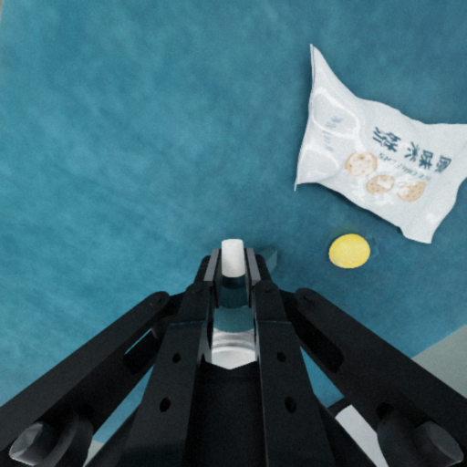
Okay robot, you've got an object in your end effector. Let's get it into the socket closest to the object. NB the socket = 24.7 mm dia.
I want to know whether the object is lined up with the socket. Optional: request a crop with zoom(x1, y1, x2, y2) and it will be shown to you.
zoom(170, 230, 300, 360)
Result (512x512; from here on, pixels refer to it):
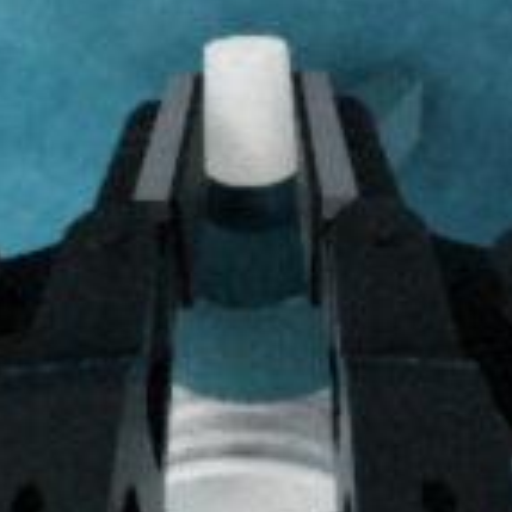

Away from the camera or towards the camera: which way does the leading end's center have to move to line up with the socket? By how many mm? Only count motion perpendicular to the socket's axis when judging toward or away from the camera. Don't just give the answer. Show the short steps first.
Leading end at [251, 163], socket at [252, 196]
Gap along the axis ≈ 15.1 mm
Pushed straight in, it lands at [254, 227]
Its miss has a component of 31.1 px towards the camera
Scale that way ≈ 2.92 px/mm
Offset = 31.1 / 2.92 = 10.7 mm
Answer: away, 10.7 mm

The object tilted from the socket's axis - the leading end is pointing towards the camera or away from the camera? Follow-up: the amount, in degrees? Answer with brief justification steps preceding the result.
Leading end at [251, 163]
20 mm back along its center line: [246, 67]
If it were straight, that would be at [246, 71]
The difference has a component of 4.5 px away from the camera
At about 2.04 px/mm, that's 4.5 / 2.04 = 2.2 mm
Its tail end leans asin(2.2 / 20) = 6° that way, so its leading end points towards the camera
Answer: towards, 6 deg

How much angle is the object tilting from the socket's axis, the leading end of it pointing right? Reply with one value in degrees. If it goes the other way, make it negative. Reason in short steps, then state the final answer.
Leading end at [251, 163]
20 mm back along its center line: [246, 67]
If it were straight, that would be at [246, 71]
The difference has a component of 0.7 px right
At about 5.25 px/mm, that's 0.7 / 5.25 = 0.1 mm
Its tail end leans asin(0.1 / 20) = 0° that way
Answer: 0

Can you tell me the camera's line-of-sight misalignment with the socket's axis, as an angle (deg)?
55 deg

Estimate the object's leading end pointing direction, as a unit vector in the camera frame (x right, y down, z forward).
[0.05, 0.98, 0.19]

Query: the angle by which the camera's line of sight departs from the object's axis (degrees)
64 deg
